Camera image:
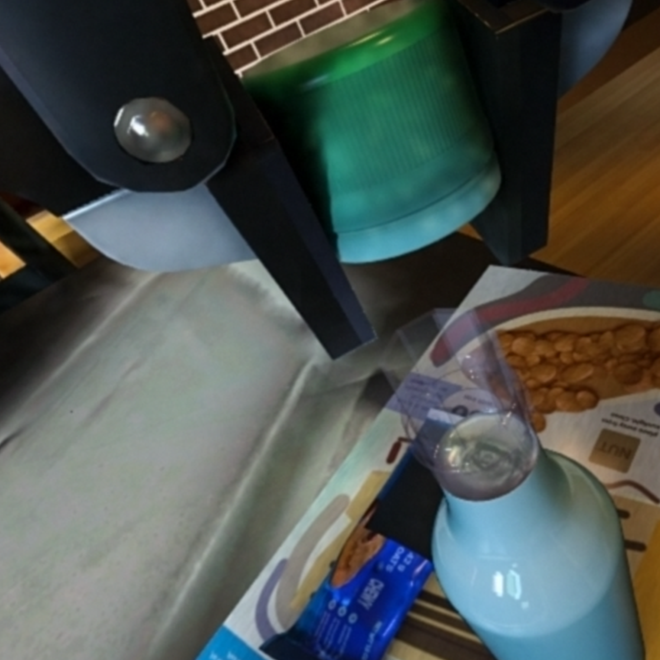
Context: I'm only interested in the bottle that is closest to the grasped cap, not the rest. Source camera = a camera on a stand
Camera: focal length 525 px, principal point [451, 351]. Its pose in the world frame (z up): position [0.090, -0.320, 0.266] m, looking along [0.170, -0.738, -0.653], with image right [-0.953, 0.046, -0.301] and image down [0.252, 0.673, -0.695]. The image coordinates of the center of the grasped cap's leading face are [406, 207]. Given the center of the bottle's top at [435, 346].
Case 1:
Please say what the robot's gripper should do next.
Tilt the grasped cap's upper end 3° towards the camera, pivoting on its leading end. Shift the grasped cap 4.3 mm left and 3.1 mm away from the camera. Then push it straight on.
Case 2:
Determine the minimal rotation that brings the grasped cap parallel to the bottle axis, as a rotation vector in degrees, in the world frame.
[-3, -1, 0]
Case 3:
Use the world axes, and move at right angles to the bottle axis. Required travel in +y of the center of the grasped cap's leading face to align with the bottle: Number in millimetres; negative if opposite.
-2.1
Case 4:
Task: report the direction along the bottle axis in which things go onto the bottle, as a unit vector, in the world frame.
[0.00, 0.00, -1.00]
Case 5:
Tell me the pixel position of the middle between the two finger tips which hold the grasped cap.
[416, 266]
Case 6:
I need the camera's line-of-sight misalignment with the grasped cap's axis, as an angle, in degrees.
68°
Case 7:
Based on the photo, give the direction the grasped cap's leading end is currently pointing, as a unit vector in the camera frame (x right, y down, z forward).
[0.31, 0.72, 0.62]
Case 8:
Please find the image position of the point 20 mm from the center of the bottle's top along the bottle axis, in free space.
[390, 248]
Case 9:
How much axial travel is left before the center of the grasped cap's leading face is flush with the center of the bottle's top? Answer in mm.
26.2 mm
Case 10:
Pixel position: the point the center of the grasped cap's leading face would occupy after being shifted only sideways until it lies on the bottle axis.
[373, 210]
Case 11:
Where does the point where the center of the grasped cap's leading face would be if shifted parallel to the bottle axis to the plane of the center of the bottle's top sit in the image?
[463, 347]
